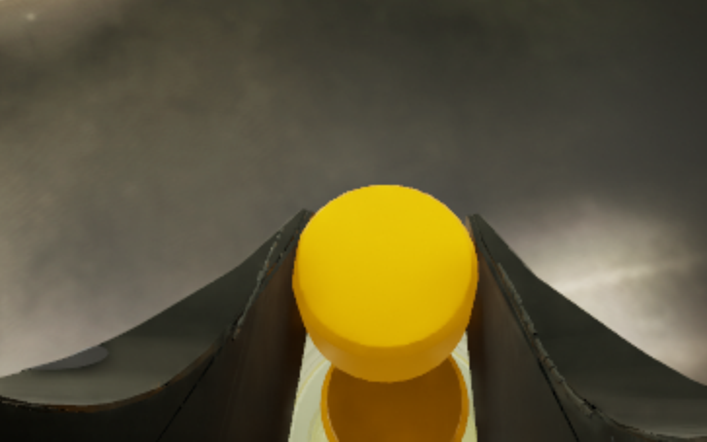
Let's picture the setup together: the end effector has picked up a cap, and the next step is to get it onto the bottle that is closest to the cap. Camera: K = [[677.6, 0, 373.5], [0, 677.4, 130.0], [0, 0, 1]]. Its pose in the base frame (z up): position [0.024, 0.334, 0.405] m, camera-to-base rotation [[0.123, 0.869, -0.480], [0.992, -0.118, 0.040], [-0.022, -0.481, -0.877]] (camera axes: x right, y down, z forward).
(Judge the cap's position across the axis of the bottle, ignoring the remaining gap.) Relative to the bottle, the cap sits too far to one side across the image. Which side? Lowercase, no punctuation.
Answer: left

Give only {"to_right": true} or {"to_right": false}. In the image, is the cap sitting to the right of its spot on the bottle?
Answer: {"to_right": false}

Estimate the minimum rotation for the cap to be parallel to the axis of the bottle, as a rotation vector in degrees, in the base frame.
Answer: [0, 6, 0]

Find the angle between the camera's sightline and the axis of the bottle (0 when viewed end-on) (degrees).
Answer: 7

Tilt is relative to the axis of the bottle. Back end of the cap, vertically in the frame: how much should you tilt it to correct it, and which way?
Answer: 6°, down

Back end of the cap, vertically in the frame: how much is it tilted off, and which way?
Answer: 6°, up

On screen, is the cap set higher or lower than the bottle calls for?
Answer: higher

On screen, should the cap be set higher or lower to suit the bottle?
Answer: lower

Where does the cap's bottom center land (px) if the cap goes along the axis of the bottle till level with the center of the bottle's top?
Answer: (386, 313)

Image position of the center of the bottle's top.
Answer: (394, 396)

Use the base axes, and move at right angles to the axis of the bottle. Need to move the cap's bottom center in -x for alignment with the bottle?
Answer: No

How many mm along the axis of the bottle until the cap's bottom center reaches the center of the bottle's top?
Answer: Unclear when looking along the axis: probably 7 to 22 mm. A side view would help.

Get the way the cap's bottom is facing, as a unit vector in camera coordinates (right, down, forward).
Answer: [0.03, 0.58, 0.82]

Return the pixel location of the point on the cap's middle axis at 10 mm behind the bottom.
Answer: (384, 274)

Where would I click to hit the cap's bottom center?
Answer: (385, 295)

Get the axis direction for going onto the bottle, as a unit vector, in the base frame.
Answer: [0.00, 0.00, -1.00]

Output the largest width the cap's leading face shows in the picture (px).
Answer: 171

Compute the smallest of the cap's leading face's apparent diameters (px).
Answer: 163

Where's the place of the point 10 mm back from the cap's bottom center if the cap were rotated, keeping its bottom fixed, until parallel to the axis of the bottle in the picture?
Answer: (385, 280)

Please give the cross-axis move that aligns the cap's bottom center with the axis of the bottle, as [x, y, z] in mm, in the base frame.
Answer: [16.6, -0.5, 0.0]
